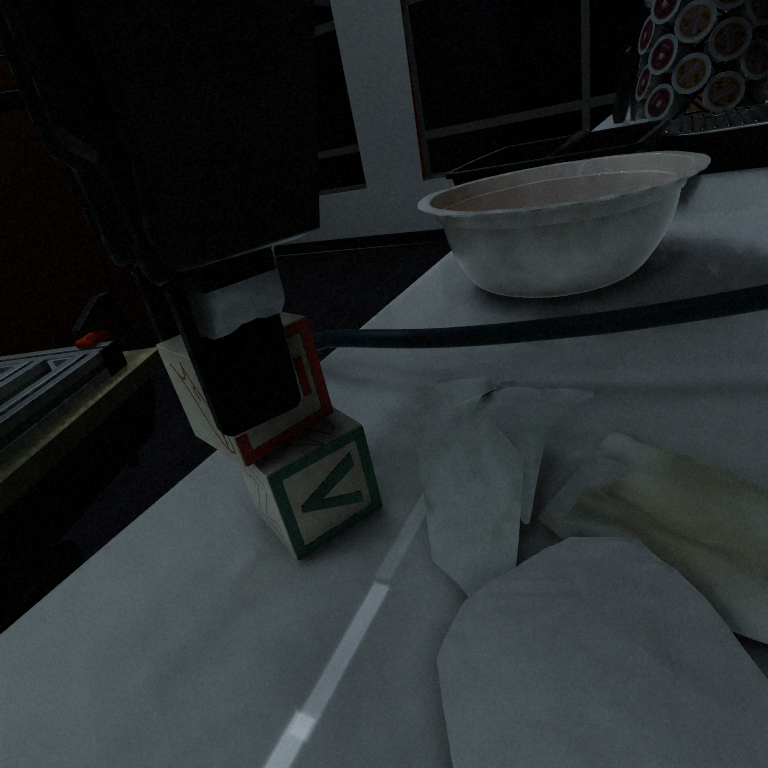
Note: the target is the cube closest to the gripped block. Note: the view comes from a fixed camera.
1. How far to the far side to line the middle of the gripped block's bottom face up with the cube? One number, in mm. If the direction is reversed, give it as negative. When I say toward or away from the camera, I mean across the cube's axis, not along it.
-5.5
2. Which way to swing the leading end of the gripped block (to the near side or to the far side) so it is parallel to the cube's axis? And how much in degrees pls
Far side, 0.2°
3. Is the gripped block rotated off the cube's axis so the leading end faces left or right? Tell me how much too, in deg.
Right, 0.2°
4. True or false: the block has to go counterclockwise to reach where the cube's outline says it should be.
False.
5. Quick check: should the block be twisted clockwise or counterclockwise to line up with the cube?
clockwise
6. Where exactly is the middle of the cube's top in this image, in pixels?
(291, 429)
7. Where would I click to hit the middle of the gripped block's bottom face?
(263, 424)
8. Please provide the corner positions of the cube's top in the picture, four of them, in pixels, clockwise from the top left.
(224, 434), (311, 392), (363, 424), (265, 477)
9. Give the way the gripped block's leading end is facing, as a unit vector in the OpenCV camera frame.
[0.20, 0.87, 0.44]
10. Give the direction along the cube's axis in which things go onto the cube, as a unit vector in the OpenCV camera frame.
[0.19, 0.87, 0.45]
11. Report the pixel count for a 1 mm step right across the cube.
3.6
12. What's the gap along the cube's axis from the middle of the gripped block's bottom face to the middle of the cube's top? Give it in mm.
1.7 mm
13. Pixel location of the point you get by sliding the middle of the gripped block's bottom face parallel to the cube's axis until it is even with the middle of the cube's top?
(265, 429)
